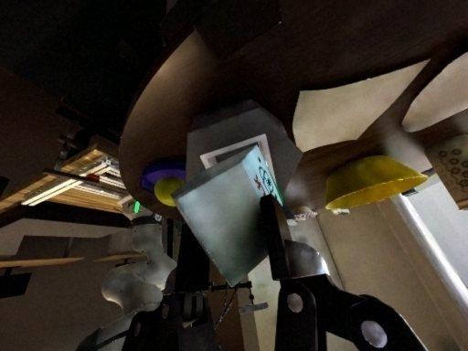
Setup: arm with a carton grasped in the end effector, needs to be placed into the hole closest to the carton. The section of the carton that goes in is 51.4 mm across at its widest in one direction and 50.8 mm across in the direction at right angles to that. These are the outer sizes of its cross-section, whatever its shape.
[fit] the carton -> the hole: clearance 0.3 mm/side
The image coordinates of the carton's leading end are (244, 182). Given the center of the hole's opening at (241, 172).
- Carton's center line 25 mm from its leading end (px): (236, 195)
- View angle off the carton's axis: 26.1 deg
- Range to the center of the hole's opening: 15.6 cm
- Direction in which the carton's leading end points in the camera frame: [0.28, -0.34, 0.90]
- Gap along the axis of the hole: 17.4 mm
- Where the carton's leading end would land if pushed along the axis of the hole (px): (241, 172)
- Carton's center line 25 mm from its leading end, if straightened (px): (248, 202)
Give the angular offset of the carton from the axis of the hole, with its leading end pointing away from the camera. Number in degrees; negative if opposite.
+17.3
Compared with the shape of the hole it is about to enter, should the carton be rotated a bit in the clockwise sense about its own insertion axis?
Yes
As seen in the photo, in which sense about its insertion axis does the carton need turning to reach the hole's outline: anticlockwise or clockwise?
clockwise
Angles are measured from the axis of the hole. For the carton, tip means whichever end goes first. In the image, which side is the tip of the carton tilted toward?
Right
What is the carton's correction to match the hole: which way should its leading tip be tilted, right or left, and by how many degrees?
Left, 17.2 degrees
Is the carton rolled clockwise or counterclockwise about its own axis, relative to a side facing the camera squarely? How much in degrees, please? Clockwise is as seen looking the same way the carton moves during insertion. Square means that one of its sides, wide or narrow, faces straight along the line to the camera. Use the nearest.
Clockwise, 35.4 deg
